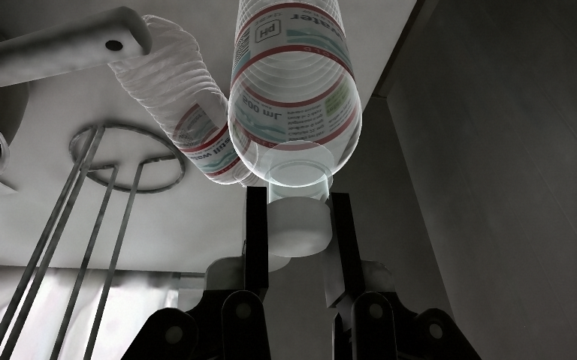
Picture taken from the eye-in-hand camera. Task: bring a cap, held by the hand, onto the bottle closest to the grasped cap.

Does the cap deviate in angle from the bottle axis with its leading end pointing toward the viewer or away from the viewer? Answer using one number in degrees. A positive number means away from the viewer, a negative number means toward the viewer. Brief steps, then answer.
Leading end at (294, 216)
10 mm back along its center line: (296, 239)
If it were straight, that would be at (296, 240)
The difference has a component of 0.0 px toward the viewer
At about 1.22 px/mm, that's 0.0 / 1.22 = 0.0 mm
Its rear end leans asin(0.0 / 10) = 0° that way
Answer: 0
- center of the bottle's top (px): (298, 183)
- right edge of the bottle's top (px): (333, 181)
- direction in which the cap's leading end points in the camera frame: [-0.05, -0.80, 0.59]
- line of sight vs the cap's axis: 60°
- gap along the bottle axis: 15.2 mm
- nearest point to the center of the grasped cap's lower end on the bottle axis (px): (300, 215)
